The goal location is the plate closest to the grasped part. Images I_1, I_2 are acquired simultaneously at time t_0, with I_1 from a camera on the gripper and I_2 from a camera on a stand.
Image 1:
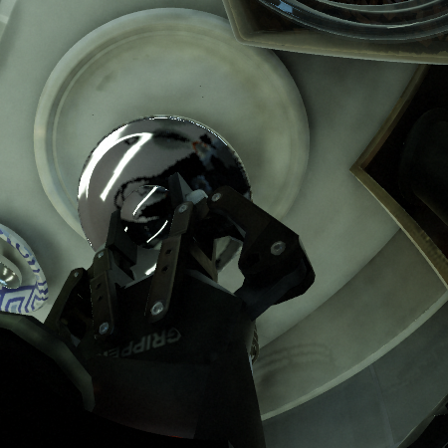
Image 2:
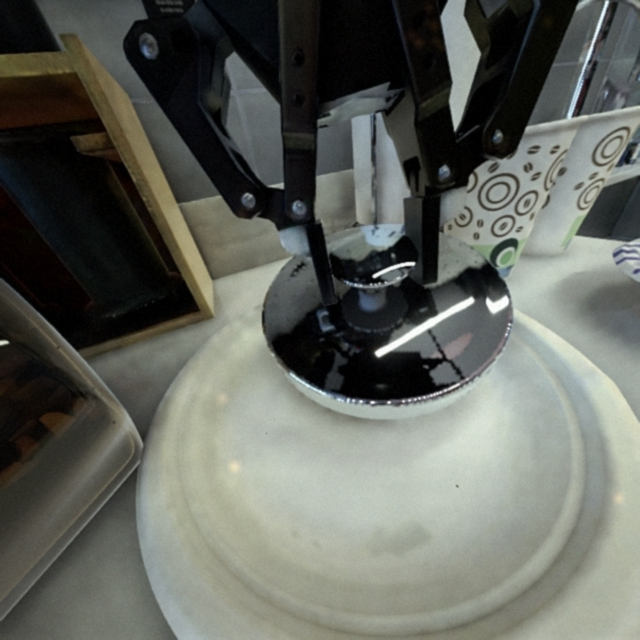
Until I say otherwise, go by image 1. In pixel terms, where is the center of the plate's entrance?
(170, 161)

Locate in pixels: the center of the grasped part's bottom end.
(163, 203)

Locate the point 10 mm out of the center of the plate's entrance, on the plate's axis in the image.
(169, 166)

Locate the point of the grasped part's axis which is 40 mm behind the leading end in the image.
(151, 219)

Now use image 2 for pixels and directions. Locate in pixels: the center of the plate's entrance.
(349, 356)

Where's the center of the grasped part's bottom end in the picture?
(372, 306)

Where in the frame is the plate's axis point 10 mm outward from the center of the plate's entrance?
(348, 343)

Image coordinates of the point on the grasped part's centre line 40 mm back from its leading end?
(371, 250)

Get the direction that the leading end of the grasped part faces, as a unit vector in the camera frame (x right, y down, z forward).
[0.19, 0.61, 0.77]

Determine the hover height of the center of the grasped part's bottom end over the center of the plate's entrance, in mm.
20 mm

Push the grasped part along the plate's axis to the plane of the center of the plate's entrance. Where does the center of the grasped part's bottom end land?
(373, 332)

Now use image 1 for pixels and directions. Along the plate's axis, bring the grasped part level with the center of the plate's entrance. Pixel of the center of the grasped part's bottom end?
(164, 190)

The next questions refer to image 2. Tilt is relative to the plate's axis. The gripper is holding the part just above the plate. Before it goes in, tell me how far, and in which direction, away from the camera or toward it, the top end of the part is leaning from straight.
18 degrees, toward the camera

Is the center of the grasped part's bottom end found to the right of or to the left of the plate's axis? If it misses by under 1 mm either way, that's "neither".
right

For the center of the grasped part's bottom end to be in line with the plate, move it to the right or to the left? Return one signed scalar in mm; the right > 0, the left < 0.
-15

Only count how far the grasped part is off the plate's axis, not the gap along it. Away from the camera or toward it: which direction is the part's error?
Away from the camera.

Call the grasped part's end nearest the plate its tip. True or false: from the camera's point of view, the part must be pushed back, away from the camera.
False

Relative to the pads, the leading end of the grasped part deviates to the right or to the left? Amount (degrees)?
0 degrees
